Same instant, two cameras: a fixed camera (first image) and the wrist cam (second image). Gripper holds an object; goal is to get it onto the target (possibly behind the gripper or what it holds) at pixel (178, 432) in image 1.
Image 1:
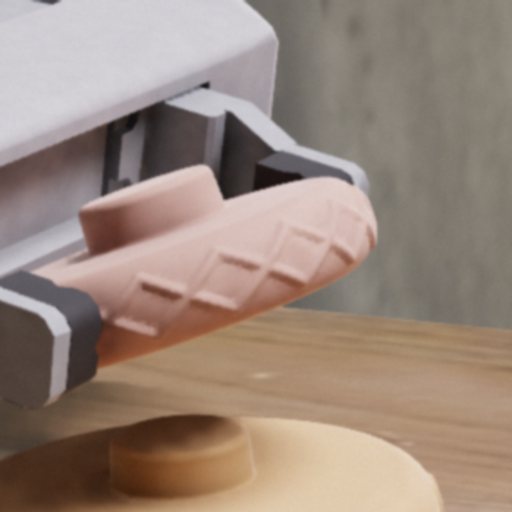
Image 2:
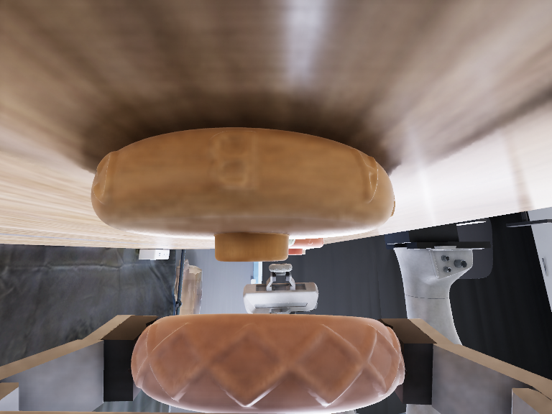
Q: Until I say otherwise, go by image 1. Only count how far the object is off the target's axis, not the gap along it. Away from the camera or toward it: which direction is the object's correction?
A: Toward the camera.

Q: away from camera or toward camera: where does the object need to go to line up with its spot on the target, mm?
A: toward camera, 5 mm

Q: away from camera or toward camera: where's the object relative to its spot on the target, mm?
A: away from camera, 5 mm

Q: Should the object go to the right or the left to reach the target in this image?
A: The left

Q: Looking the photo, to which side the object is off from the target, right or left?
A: Right

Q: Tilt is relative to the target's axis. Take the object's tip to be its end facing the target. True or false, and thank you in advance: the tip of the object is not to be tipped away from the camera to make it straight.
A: False

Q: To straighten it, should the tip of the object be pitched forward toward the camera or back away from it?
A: The tip should be pitched back away from the camera.

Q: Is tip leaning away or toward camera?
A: toward

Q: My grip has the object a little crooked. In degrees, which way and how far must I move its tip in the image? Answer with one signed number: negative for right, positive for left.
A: 15°

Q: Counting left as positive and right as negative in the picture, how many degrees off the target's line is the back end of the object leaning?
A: 15°
